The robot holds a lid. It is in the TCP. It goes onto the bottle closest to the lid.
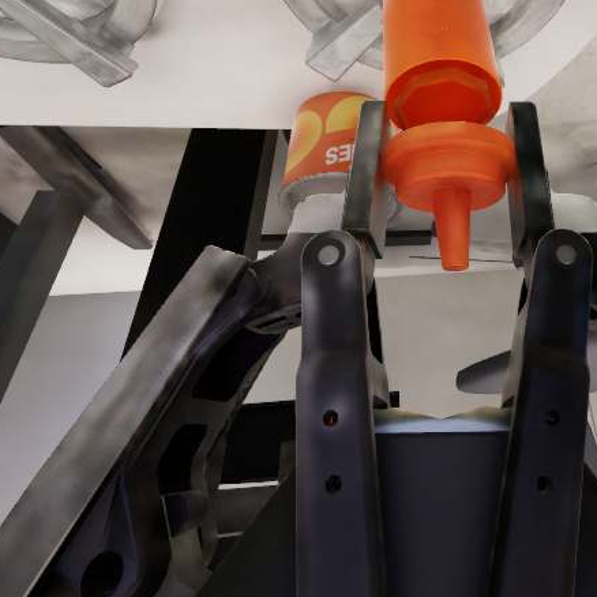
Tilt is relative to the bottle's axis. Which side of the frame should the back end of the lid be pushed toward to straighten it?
Right
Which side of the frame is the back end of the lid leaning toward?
Left
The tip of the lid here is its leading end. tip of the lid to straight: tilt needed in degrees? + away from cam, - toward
+10.6°
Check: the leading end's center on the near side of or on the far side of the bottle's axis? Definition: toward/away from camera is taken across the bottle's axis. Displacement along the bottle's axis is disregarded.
Near side
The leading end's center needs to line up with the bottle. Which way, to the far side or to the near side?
Far side
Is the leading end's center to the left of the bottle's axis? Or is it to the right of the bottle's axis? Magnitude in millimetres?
Right, 0.5 mm
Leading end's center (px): x=449, y=154
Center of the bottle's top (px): x=444, y=114
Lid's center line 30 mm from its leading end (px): x=451, y=268
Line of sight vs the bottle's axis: 48.4°
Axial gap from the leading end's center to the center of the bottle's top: 17.1 mm
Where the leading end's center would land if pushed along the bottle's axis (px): x=445, y=106
